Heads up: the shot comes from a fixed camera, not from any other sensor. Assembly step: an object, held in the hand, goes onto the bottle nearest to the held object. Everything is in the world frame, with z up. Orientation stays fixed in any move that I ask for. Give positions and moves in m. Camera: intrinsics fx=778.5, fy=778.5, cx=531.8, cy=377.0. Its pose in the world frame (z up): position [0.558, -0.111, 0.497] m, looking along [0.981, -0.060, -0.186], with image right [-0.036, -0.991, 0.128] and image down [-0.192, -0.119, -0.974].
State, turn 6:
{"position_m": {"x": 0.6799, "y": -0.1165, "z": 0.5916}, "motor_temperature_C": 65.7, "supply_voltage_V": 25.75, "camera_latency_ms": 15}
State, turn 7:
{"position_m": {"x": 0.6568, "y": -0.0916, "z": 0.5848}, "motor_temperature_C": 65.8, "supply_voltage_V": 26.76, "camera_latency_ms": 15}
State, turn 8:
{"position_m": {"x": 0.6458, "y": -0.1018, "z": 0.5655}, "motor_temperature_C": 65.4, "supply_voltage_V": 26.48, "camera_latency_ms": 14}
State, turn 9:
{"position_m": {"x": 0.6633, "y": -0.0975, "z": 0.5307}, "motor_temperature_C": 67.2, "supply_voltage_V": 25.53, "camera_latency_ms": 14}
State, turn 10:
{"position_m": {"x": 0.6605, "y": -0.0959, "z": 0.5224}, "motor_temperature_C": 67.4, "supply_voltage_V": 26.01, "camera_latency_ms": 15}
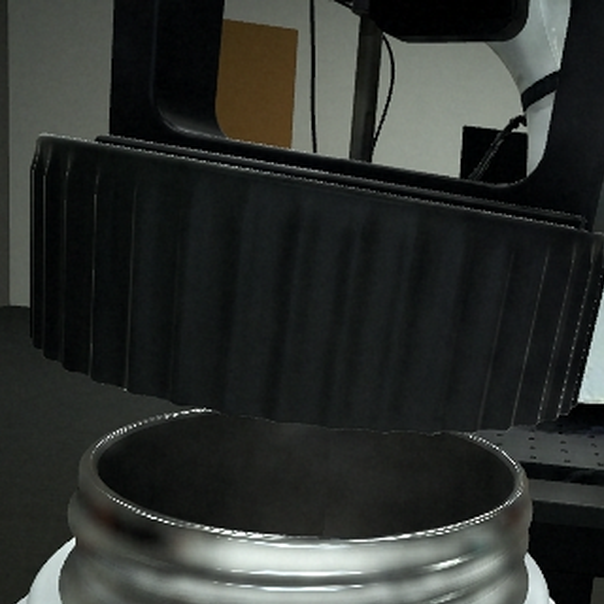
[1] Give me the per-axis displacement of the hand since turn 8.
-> {"x": 0.0147, "y": 0.0059, "z": -0.0431}
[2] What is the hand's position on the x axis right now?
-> 0.6605 m
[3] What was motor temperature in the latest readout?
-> 67.4 C
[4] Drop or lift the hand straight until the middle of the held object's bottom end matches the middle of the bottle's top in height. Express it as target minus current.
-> {"x": 0.0000, "y": 0.0000, "z": -0.0135}
